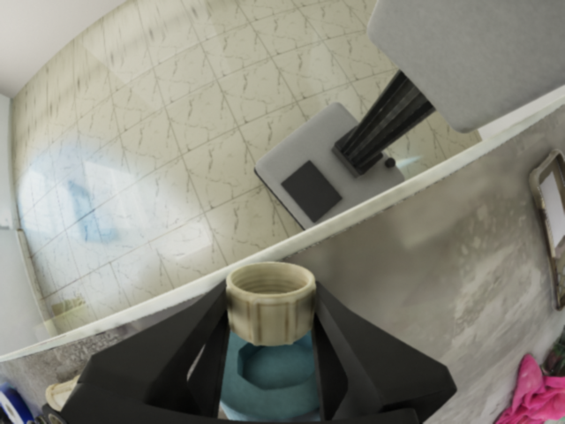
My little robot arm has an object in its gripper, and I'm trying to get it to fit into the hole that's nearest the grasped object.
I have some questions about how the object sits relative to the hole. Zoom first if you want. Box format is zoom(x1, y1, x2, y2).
zoom(170, 204, 390, 424)
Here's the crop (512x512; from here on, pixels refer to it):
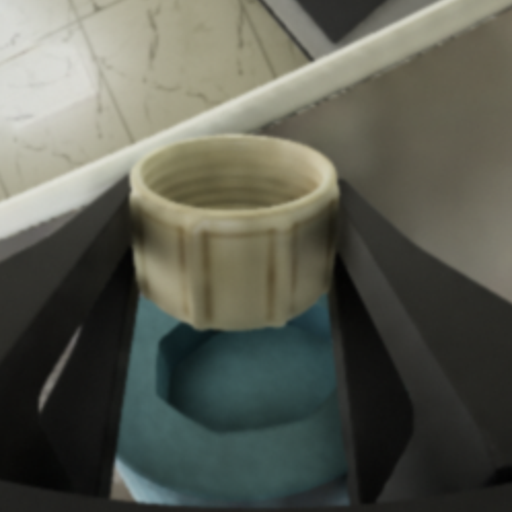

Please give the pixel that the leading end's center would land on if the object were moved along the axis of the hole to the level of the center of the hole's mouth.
[249, 343]

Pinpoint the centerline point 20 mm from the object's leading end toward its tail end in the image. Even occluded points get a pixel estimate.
[233, 192]

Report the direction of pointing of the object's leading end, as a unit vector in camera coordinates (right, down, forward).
[0.00, 0.99, 0.15]

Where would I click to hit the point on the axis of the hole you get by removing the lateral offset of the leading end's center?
[236, 292]

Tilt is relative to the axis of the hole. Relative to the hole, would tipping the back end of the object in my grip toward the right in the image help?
No

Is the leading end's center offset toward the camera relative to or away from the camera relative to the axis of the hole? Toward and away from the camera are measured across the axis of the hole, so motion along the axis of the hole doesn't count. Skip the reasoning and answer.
Away

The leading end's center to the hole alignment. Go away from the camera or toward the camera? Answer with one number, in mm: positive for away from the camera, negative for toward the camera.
-3.7

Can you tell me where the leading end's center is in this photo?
[235, 280]

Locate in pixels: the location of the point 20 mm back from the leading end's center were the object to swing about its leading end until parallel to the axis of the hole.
[217, 198]

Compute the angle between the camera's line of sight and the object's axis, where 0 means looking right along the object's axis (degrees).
56°

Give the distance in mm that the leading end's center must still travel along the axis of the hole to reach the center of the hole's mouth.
18.7 mm

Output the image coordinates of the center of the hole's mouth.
[250, 355]

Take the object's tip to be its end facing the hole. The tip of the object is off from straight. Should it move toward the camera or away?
away

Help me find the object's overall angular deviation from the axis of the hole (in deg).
10°
